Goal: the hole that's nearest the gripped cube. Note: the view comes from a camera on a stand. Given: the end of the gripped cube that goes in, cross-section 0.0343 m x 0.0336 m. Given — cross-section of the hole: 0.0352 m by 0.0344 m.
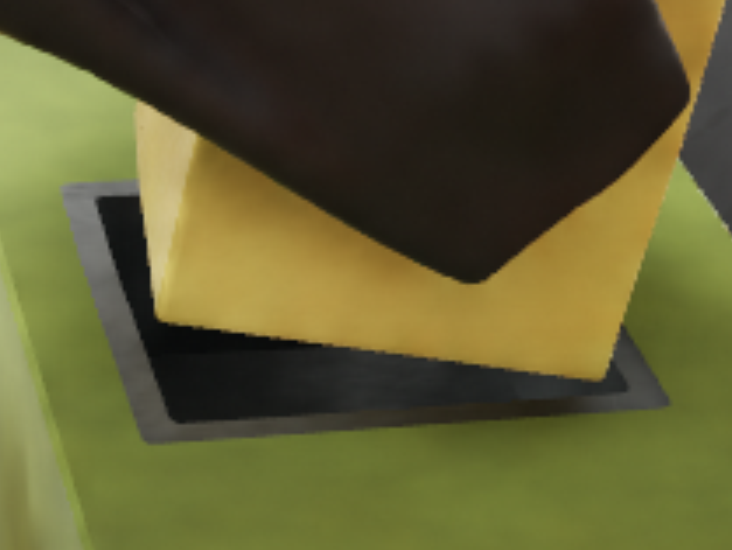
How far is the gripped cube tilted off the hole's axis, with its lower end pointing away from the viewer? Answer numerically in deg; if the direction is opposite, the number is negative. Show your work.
If it were straight, the gripped cube would be seen about 63° from end-on
It's seen about 64° from end-on
Its top leans 64 - 63 = 1° away from the viewer, so its lower end points toward the viewer
Answer: -1
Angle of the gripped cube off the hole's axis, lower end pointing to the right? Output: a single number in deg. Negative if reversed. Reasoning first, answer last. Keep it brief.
Lower end at (358, 246)
10 mm back along its center line: (388, 126)
If it were straight, that would be at (368, 125)
The difference has a component of 20.0 px to the right
At about 13.59 px/mm, that's 20.0 / 13.59 = 1.5 mm
Its top leans asin(1.5 / 10) = 9° that way, so its lower end points to the left
Answer: -9
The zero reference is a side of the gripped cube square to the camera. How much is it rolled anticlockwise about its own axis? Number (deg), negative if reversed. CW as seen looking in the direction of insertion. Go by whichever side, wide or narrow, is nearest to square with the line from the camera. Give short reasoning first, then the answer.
Across its lower end, its midline runs from (140, 211) to (569, 279)
Square to the camera, that would run from (143, 190) to (571, 301)
So it's rolled about 13° anticlockwise
Answer: 13
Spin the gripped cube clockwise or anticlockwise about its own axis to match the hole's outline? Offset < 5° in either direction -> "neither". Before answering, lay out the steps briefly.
Across its lower end, its midline runs from (140, 211) to (569, 279)
Matched to the hole, that would run from (143, 224) to (563, 266)
So it's rolled about 7° clockwise
Answer: anticlockwise
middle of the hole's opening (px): (350, 292)
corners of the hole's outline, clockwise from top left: (89, 195), (507, 181), (635, 398), (171, 423)
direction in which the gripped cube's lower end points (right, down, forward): [-0.24, 0.83, 0.51]
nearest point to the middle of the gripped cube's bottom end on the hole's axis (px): (354, 245)
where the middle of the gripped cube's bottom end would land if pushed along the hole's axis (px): (354, 293)
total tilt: 9°
